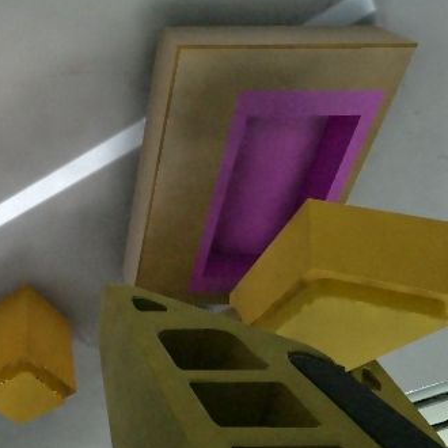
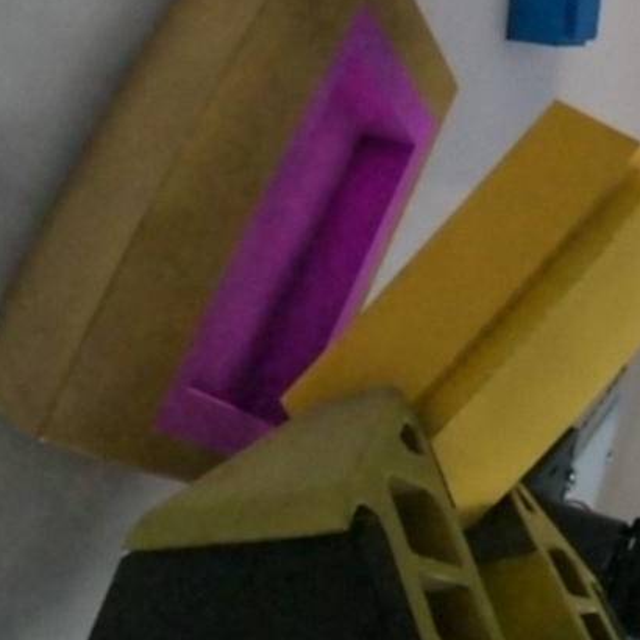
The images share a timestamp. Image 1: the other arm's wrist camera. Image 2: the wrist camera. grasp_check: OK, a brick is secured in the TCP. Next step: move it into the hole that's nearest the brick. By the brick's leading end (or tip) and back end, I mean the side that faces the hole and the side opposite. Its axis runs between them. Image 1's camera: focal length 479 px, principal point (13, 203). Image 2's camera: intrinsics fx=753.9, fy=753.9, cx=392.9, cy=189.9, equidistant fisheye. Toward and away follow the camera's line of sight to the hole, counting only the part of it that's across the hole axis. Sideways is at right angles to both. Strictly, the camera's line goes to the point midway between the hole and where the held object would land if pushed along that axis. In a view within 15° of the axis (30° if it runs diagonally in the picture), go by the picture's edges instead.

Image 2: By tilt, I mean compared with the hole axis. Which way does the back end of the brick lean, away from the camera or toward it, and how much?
Toward the camera, 22.2 degrees.
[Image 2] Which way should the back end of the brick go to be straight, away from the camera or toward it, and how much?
Away from the camera, 22.2 degrees.
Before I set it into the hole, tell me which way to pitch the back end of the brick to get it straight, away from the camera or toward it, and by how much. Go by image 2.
Away from the camera by 22.2°
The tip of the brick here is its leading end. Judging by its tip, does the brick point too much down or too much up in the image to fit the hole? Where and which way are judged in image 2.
up
